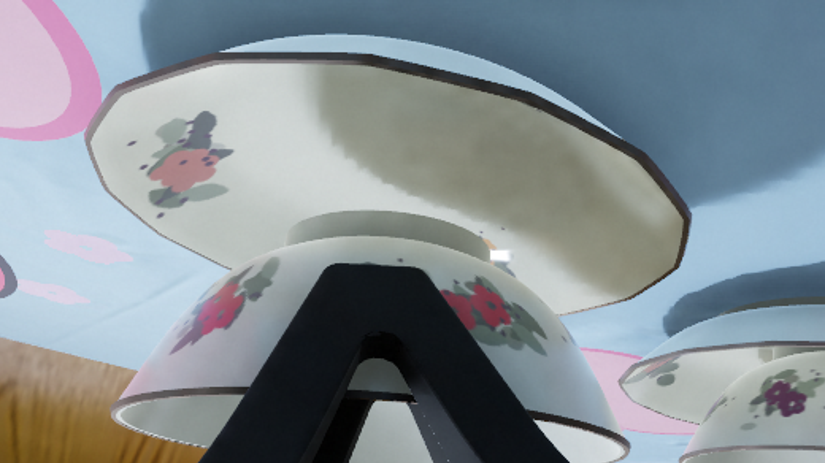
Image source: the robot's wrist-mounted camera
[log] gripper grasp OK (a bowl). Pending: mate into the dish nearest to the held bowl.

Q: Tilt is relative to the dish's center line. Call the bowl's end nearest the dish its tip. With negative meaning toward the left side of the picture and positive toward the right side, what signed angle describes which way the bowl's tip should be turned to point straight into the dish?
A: +5°
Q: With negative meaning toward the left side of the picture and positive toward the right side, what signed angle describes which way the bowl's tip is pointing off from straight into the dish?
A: -5°
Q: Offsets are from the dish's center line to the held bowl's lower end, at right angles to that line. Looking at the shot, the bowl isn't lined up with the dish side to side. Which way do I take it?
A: Left
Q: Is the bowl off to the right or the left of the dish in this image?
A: The right
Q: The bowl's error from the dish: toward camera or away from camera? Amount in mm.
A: Toward camera, 2 mm.
